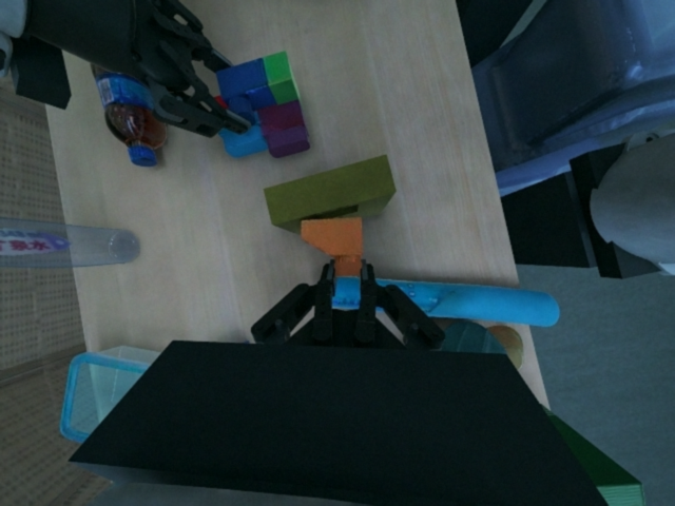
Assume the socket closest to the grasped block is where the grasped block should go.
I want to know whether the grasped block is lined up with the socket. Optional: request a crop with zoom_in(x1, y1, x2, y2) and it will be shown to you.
zoom_in(260, 160, 400, 300)
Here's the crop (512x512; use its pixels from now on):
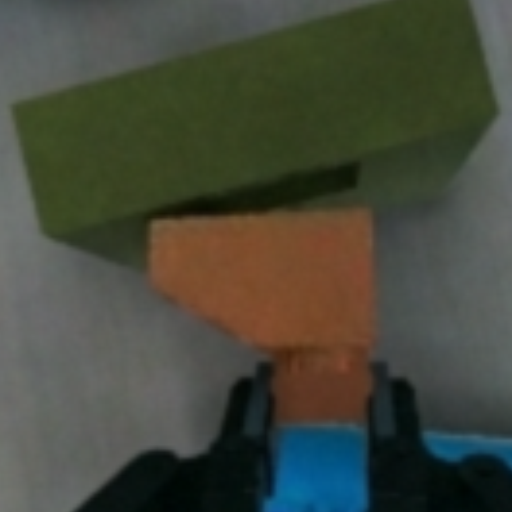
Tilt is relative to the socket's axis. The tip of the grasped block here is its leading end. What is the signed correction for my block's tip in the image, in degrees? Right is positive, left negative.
-12°
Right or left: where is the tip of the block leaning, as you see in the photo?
right
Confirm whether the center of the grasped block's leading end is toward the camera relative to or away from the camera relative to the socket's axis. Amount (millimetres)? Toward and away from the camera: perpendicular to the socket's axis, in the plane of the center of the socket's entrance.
Hard to tell from this view: somewhere between 27.0 mm toward and 3.0 mm toward. A closer look or another angle would help.
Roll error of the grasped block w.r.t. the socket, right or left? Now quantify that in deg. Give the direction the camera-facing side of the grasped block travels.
0°
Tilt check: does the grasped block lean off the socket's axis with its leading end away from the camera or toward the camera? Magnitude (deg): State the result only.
7° away
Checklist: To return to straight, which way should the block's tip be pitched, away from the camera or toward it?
The tip should be pitched 7° toward the camera.
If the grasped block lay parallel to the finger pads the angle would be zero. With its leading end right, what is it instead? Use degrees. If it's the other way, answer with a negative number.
-3
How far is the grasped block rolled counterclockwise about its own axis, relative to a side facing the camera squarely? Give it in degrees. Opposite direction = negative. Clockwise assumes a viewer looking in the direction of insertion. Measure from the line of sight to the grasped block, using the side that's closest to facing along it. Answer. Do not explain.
6
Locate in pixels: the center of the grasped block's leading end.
[264, 229]
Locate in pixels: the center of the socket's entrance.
[256, 202]
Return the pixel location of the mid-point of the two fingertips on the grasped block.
[322, 399]
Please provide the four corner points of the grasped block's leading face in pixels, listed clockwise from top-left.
[148, 218], [370, 206], [367, 239], [174, 249]
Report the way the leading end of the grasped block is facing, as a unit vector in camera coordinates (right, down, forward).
[-0.03, -0.99, 0.15]
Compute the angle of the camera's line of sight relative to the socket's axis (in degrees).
78
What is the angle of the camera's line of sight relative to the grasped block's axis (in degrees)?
73
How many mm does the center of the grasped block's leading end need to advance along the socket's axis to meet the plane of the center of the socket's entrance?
10.8 mm
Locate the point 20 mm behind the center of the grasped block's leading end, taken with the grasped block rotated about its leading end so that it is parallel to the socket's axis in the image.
[281, 295]
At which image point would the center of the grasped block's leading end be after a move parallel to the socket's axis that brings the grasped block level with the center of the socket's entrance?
[255, 194]
